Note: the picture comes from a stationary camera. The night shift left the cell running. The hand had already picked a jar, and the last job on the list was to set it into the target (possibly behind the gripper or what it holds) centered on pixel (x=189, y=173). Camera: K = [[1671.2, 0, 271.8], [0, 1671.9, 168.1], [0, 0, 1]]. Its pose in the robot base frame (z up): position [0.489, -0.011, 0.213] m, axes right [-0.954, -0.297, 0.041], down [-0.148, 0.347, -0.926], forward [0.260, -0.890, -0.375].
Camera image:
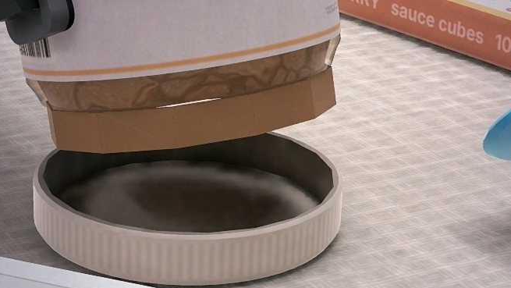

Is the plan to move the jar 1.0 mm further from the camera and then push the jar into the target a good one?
No. That move goes the wrong way. Tilt the jar's rear end 9° to the right and 11° nearer to the camera, pivoting on its bottom. Move the jar 1.0 mm nearer to the camera. Then slide it straight in.
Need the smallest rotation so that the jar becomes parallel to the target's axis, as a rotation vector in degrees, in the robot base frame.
[-8, -13, 0]
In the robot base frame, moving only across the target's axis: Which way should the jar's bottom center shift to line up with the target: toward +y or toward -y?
+y
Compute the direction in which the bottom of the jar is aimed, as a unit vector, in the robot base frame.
[-0.22, 0.13, -0.97]
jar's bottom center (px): [193, 121]
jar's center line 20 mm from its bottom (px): [182, 46]
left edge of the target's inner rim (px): [43, 169]
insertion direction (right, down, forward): [-0.04, 0.93, 0.37]
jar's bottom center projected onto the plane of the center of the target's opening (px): [191, 172]
